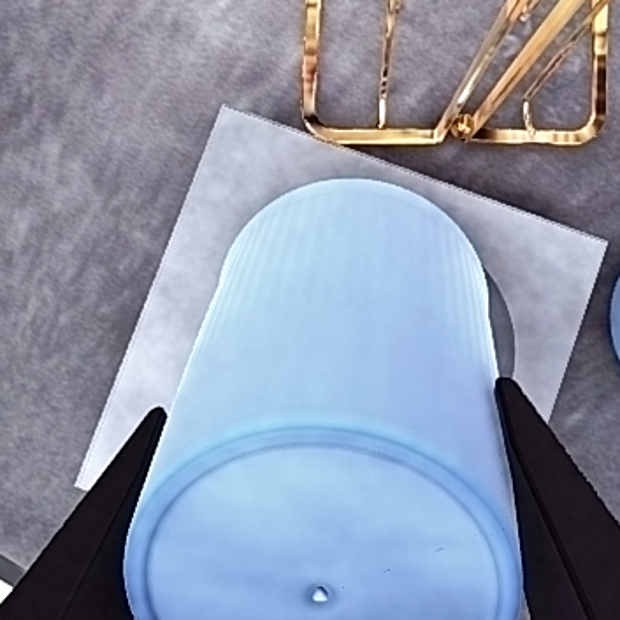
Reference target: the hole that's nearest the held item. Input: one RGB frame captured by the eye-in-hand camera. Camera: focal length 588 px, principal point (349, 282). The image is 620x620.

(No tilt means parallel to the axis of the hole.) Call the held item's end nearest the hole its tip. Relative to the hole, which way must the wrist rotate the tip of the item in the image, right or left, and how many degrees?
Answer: Left, 3.2 degrees
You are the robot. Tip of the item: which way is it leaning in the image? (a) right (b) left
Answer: a
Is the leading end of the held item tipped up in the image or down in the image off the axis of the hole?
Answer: up
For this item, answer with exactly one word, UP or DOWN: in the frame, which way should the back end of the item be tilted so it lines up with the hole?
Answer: UP
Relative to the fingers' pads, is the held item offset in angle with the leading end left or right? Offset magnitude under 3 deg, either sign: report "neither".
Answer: neither
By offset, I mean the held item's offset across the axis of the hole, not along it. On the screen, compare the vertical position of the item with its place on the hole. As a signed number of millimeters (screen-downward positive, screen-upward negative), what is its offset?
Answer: -12.1 mm
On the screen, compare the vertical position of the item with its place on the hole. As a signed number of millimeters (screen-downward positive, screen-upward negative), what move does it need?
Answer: +12.1 mm
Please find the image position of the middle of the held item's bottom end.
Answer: (351, 312)
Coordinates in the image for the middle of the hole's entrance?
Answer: (388, 349)
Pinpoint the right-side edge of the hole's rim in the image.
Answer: (515, 349)
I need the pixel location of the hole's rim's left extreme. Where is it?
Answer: (261, 349)
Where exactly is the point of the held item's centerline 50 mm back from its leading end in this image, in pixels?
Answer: (342, 392)
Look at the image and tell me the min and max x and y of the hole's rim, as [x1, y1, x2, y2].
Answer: [262, 224, 515, 478]
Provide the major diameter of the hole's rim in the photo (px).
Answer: 255 px
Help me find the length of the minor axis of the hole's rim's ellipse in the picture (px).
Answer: 252 px
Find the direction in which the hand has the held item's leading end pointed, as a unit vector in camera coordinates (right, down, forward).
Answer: [0.04, -0.32, 0.95]
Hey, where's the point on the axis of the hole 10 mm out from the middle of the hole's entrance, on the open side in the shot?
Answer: (391, 350)
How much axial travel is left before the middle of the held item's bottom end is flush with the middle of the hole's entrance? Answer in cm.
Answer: Can't tell exactly from nearly end-on: roughly 1.30 to 3.40 cm. A look from the side would settle it.
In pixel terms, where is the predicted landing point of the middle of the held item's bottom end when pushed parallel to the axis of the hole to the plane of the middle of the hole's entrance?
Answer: (351, 313)
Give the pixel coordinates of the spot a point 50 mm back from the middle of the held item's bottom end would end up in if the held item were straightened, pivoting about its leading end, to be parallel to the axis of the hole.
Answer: (355, 309)
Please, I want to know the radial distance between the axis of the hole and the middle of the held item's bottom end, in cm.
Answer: 1.76 cm
